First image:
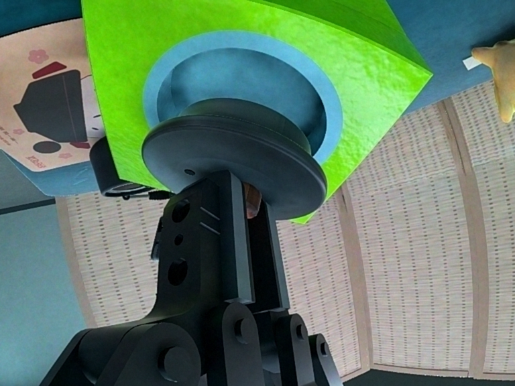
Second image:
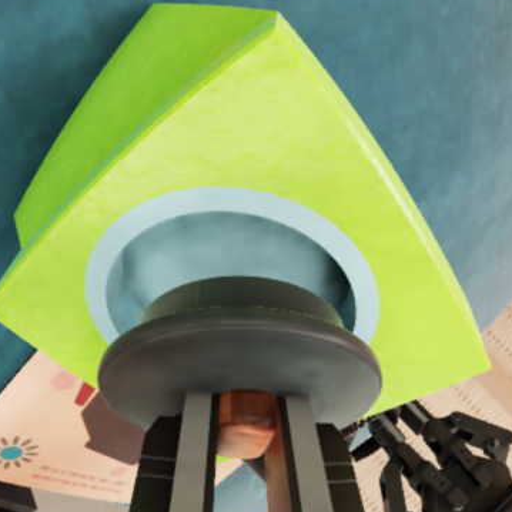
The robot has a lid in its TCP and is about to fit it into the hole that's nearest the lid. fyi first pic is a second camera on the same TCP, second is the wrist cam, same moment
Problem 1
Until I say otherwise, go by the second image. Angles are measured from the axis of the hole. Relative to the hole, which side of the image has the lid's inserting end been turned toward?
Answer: Left

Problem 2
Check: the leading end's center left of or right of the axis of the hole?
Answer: Right

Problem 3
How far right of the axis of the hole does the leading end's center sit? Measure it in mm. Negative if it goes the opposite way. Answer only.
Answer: 3.6

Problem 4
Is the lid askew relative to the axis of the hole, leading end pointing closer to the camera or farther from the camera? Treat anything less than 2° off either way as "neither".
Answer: Closer

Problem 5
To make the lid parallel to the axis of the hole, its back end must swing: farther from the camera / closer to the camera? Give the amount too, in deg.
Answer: Closer, 8.5°
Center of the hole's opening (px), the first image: [238, 126]
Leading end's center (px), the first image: [241, 146]
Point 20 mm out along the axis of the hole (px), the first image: [227, 169]
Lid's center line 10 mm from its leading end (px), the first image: [234, 170]
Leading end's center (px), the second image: [240, 342]
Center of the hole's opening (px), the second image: [228, 320]
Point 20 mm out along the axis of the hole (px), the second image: [218, 386]
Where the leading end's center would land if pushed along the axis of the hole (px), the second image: [242, 321]
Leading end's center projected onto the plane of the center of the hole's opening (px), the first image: [244, 132]
